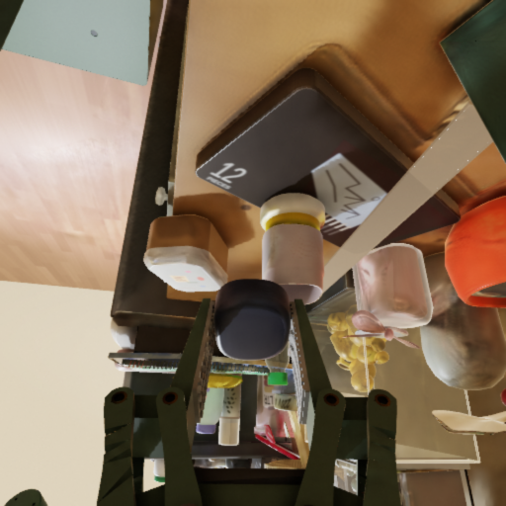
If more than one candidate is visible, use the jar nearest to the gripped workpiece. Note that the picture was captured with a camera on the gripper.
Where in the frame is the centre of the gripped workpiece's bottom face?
(252, 311)
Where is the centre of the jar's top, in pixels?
(292, 295)
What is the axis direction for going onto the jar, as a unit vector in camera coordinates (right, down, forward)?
[0.03, -0.92, 0.39]
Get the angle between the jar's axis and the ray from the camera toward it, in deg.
73.7°
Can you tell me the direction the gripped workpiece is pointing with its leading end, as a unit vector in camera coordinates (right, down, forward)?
[-0.01, -0.68, 0.73]
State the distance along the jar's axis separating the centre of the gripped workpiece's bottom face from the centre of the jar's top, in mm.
17.7 mm
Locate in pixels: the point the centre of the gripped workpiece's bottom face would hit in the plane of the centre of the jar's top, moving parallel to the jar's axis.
(253, 284)
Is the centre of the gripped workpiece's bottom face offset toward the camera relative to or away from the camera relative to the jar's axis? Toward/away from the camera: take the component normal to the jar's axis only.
toward
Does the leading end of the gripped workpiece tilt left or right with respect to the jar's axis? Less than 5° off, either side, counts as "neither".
neither
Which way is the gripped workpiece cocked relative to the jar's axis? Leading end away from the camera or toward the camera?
away
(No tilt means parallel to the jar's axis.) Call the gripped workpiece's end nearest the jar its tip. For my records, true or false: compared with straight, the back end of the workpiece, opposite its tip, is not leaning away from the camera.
True
